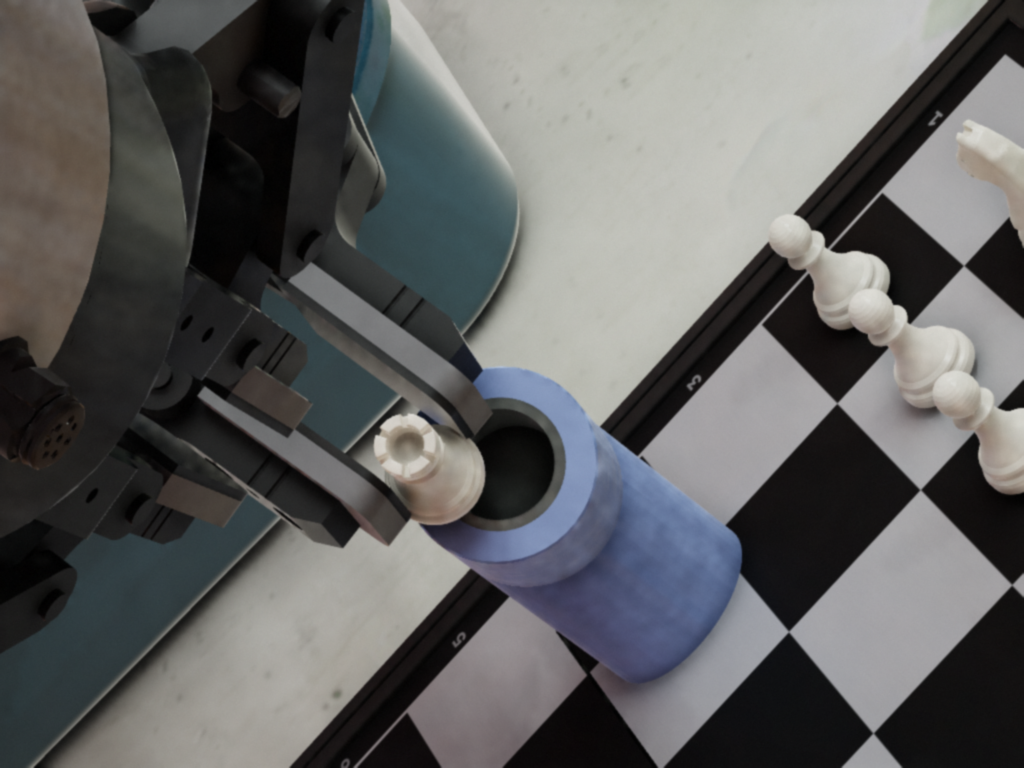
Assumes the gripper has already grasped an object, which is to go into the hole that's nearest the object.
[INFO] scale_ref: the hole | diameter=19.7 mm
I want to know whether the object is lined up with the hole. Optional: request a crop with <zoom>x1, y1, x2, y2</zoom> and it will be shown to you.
<zoom>280, 280, 660, 660</zoom>
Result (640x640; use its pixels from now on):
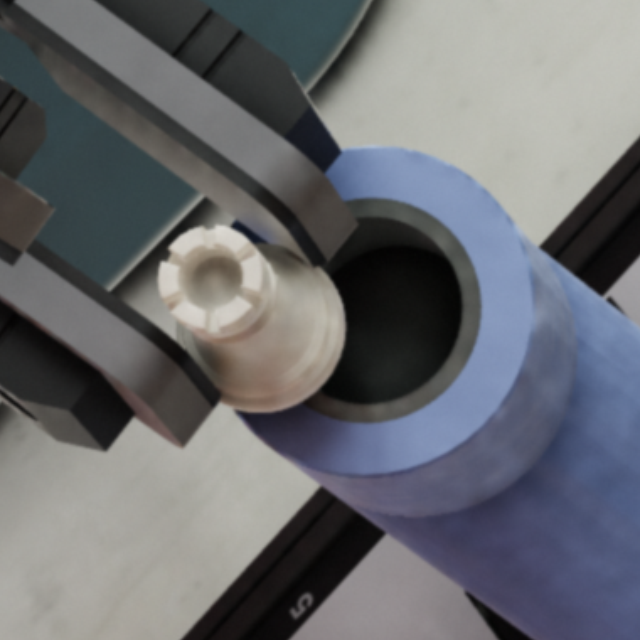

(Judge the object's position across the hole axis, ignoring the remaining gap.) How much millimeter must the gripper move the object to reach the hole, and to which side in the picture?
9.3 mm to the right

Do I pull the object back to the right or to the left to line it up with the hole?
right

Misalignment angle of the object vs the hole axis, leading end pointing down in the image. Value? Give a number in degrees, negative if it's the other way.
1

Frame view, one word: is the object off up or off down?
down
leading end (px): (263, 330)
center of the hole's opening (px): (368, 310)
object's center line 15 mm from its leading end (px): (236, 303)
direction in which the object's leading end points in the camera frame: [0.16, 0.21, 0.96]

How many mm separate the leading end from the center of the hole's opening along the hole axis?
Unclear from nearly end-on: about 0 to 47 mm. A side view would settle it.
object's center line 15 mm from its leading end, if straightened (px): (234, 306)
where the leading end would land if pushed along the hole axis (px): (279, 344)
